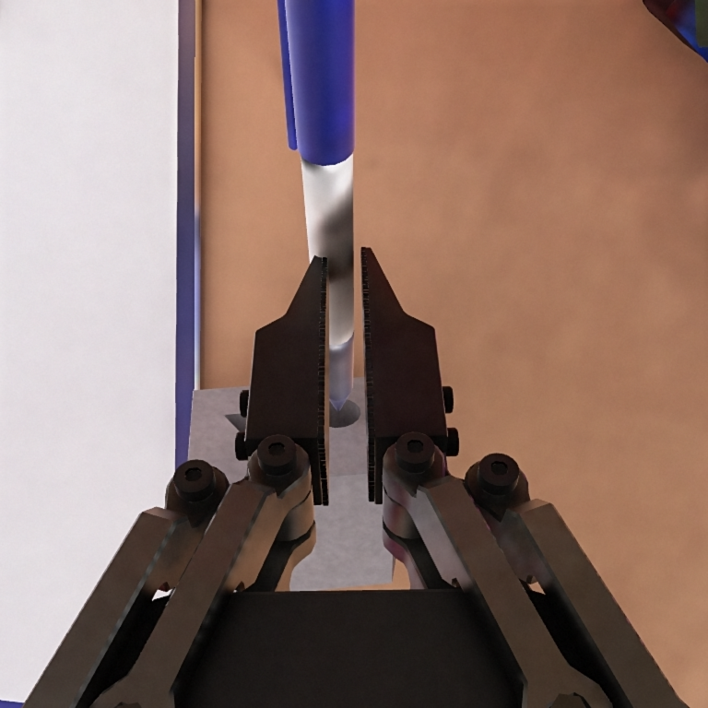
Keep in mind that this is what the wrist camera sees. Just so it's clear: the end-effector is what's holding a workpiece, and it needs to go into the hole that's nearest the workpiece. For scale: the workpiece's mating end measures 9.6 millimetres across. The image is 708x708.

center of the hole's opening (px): (337, 412)
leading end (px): (338, 408)
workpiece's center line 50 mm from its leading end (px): (334, 323)
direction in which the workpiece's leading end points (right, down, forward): [0.00, 0.49, 0.87]
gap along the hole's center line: 1.5 mm
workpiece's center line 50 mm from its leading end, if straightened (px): (333, 265)
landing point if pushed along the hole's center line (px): (338, 412)
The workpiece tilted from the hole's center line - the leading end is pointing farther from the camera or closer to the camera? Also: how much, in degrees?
farther, 26 degrees
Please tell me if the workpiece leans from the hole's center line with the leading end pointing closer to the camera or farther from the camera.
farther
